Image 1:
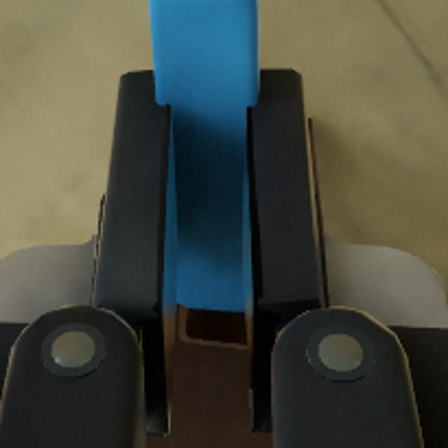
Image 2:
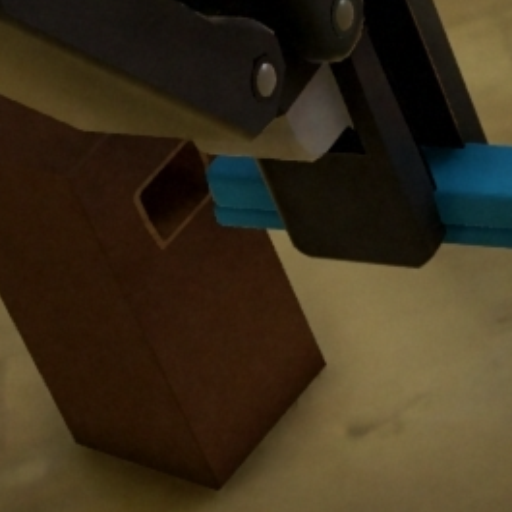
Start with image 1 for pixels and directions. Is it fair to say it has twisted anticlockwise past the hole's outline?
No

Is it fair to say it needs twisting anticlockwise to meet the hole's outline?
Yes

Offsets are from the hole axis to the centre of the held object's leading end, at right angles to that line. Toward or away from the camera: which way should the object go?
Away from the camera

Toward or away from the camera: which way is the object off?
Toward the camera

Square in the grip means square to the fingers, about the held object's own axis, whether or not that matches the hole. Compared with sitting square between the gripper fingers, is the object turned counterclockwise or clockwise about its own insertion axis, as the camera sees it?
Clockwise

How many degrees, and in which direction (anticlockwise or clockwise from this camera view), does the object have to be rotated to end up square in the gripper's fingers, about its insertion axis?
5°, anticlockwise

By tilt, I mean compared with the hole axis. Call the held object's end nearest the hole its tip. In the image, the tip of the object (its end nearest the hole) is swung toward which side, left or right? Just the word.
right

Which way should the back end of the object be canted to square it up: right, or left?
It should be canted right.

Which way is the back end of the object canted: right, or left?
It's canted left.

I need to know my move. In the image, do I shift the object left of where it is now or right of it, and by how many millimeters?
Right of it, 2.5 mm

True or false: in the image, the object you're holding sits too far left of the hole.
True
